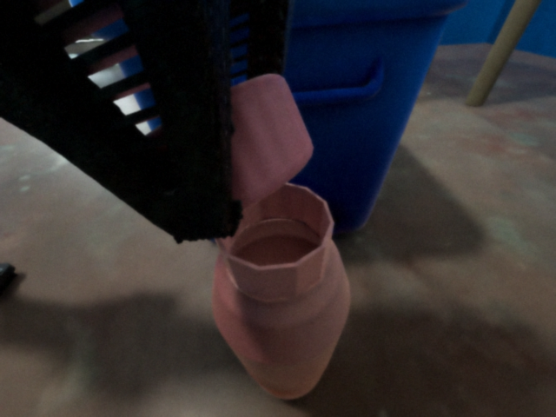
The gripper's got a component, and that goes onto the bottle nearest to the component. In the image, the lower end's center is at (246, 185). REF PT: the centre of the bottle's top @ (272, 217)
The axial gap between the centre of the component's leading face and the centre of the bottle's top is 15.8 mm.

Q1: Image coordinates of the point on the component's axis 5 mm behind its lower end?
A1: (238, 173)
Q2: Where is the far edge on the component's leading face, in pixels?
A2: (253, 167)
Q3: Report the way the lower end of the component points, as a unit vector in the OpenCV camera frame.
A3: [0.45, 0.82, 0.37]
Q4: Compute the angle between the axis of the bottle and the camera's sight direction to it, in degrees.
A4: 44.4
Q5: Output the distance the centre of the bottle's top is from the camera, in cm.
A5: 8.8 cm
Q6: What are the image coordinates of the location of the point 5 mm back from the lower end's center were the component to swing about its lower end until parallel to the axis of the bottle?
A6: (243, 173)
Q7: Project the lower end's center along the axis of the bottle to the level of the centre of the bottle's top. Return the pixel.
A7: (252, 216)
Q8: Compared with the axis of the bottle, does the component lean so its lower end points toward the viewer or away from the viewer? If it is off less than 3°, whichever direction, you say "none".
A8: toward
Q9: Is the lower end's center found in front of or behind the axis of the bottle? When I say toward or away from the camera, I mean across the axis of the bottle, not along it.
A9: behind
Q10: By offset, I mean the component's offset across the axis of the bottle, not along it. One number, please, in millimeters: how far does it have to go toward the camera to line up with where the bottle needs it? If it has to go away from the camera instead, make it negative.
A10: +2.4 mm
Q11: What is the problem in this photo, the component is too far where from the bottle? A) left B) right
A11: A
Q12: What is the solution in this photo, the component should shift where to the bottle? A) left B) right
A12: B
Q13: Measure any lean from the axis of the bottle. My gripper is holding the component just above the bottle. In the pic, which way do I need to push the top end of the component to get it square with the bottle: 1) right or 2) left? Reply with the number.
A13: 1
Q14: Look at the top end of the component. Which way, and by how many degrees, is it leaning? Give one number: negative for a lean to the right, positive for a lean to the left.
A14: +20.1°
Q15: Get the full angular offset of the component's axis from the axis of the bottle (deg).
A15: 29.7
